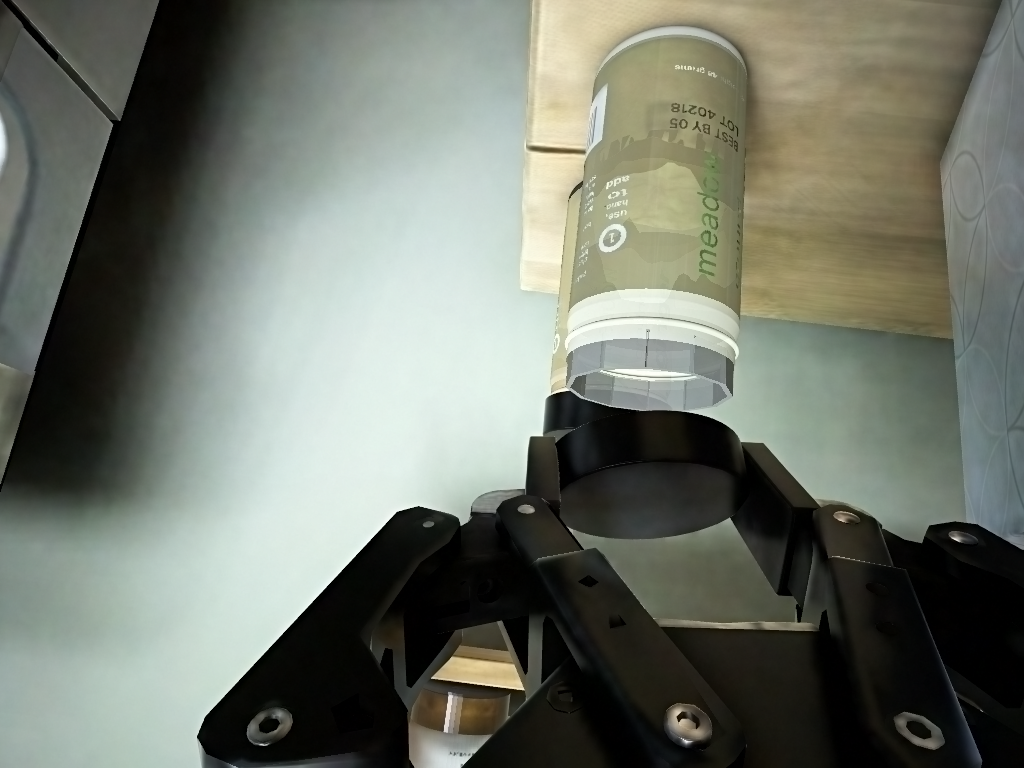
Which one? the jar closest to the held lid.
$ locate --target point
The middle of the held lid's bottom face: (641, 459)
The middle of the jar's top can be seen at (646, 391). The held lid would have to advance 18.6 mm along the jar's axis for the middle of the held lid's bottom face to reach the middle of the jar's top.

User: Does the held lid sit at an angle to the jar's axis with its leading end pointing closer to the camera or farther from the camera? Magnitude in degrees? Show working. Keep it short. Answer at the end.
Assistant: If it were straight, the held lid would be seen about 81° from end-on
It's seen about 63° from end-on
Its tail end leans 81 - 63 = 18° closer to the camera, so its leading end points farther from the camera
So: 18° farther
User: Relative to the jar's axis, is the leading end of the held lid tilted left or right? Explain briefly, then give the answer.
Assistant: Leading end at (641, 459)
10 mm back along its center line: (646, 494)
If it were straight, that would be at (639, 497)
The difference has a component of 6.6 px right
At about 3.95 px/mm, that's 6.6 / 3.95 = 1.7 mm
Its tail end leans asin(1.7 / 10) = 10° that way, so its leading end points left
So: Left
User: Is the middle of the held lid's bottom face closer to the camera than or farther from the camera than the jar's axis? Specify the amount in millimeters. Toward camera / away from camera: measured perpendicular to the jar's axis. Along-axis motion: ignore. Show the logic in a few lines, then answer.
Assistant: Leading end at (641, 459), jar at (646, 391)
Gap along the axis ≈ 18.6 mm
Pushed straight on, it lands at (646, 392)
Its miss has a component of 0.5 px farther from the camera
Scale that way ≈ 0.98 px/mm
Offset = 0.5 / 0.98 = 0.5 mm
So: 0.5 mm farther
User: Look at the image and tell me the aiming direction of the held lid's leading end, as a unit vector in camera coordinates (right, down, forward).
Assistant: [0.01, -0.82, 0.57]
